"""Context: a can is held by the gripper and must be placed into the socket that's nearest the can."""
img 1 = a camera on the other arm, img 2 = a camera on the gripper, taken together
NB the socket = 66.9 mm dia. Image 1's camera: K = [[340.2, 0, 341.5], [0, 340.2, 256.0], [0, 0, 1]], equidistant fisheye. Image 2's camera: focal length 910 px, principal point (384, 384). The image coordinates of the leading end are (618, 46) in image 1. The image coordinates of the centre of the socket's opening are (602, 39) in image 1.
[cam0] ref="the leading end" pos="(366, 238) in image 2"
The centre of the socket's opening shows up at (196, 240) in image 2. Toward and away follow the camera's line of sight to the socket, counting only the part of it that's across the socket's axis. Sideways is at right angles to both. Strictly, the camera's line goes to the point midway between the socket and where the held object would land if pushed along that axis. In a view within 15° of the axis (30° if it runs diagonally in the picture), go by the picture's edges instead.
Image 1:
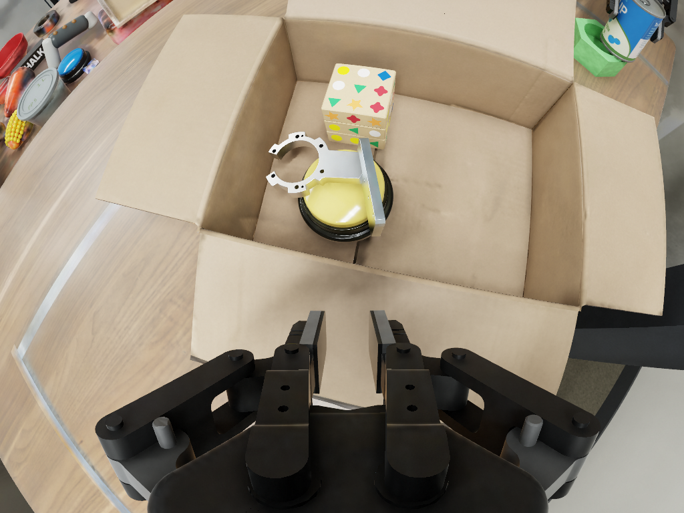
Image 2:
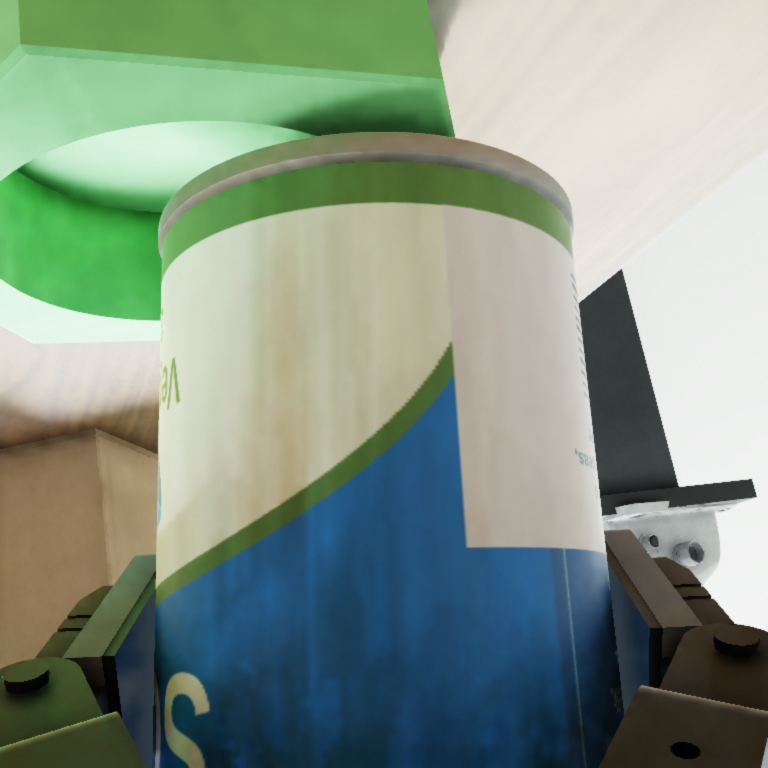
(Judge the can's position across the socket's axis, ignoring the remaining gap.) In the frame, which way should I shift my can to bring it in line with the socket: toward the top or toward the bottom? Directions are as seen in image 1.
top
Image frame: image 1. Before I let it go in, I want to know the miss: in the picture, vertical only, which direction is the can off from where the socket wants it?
Down
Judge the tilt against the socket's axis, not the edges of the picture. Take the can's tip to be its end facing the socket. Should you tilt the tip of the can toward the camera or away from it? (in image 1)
toward
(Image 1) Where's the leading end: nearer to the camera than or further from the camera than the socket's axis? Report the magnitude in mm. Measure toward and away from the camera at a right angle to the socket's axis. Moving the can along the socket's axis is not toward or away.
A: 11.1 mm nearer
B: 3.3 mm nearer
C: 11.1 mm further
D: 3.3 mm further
C
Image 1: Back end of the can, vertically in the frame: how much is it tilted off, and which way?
5.3°, up
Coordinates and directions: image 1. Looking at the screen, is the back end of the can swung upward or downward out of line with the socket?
upward
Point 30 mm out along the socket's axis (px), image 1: (611, 26)
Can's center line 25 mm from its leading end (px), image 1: (624, 35)
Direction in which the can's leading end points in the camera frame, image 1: [0.15, 0.20, 0.97]
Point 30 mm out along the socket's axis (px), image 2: (216, 414)
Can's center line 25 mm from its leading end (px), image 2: (373, 386)
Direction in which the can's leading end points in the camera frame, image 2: [-0.05, -0.96, 0.27]
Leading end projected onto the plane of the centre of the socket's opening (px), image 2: (362, 214)
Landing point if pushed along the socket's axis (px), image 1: (616, 48)
